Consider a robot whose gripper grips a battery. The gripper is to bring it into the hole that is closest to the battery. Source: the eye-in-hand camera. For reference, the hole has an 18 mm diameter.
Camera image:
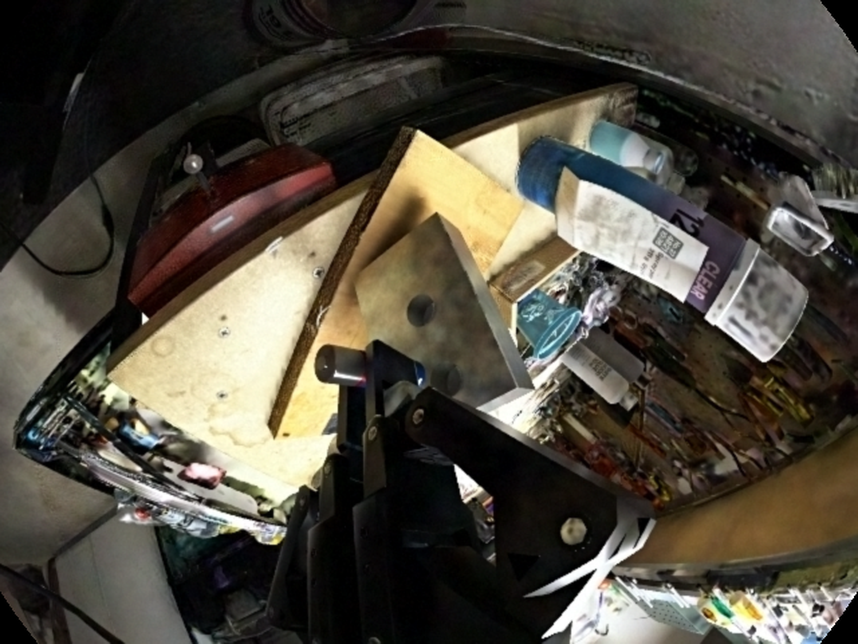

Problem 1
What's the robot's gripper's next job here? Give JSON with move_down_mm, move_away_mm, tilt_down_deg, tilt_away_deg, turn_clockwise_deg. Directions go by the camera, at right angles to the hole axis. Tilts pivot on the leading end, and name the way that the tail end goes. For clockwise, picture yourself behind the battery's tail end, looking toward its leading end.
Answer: {"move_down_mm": 0.0, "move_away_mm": -5.0, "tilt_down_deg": 0, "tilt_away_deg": -4, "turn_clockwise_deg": 0}

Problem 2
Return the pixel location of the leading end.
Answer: (414, 376)

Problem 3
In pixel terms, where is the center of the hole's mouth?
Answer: (445, 379)

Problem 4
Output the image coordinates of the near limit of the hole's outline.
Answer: (462, 381)

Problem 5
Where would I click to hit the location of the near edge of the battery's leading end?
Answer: (426, 377)

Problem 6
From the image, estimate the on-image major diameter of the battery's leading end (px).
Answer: 31 px

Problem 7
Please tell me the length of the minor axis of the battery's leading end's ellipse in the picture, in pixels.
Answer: 23 px

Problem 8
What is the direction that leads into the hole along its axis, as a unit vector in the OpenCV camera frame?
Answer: [0.56, 0.20, 0.80]

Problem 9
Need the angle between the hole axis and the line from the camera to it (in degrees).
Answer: 32°

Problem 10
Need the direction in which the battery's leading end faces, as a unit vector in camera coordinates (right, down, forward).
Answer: [0.61, 0.20, 0.76]

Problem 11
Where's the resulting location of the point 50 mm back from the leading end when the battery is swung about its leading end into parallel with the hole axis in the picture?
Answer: (327, 364)

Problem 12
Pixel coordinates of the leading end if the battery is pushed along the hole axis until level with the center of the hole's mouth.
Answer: (437, 378)
